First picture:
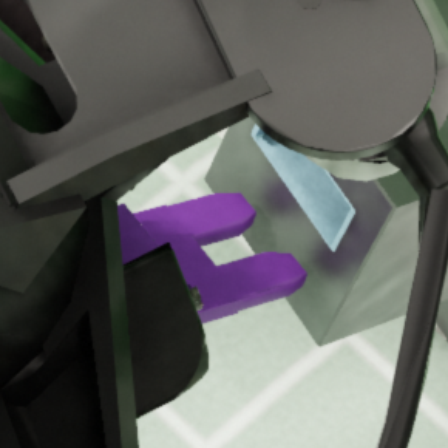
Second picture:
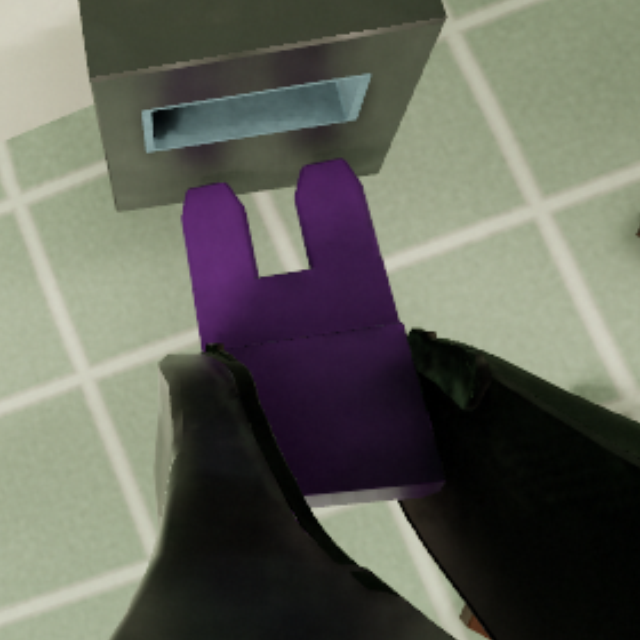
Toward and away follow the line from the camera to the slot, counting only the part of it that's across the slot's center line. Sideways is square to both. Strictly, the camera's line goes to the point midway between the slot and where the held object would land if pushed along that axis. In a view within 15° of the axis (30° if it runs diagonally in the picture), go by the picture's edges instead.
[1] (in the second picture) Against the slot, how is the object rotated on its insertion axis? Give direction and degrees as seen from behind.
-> Anticlockwise 8.1°
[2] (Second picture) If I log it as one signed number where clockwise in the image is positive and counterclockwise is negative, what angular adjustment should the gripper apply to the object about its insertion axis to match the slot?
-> 8.1°
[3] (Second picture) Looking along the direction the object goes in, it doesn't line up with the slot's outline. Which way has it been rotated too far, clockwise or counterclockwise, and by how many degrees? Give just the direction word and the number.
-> counterclockwise 8.1
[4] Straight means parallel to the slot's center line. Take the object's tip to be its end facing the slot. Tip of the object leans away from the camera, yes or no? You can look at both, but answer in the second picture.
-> Yes
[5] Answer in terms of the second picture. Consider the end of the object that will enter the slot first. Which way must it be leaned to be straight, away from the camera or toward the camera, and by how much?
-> Toward the camera, 3.9°
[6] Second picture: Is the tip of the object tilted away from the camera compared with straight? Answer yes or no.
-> yes
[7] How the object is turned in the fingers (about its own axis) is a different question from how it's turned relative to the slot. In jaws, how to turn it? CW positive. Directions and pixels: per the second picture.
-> +21.5°
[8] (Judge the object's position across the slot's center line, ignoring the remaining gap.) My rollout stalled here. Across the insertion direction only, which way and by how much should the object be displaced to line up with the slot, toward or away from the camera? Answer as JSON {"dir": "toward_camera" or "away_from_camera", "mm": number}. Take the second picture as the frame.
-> {"dir": "toward_camera", "mm": 16.7}
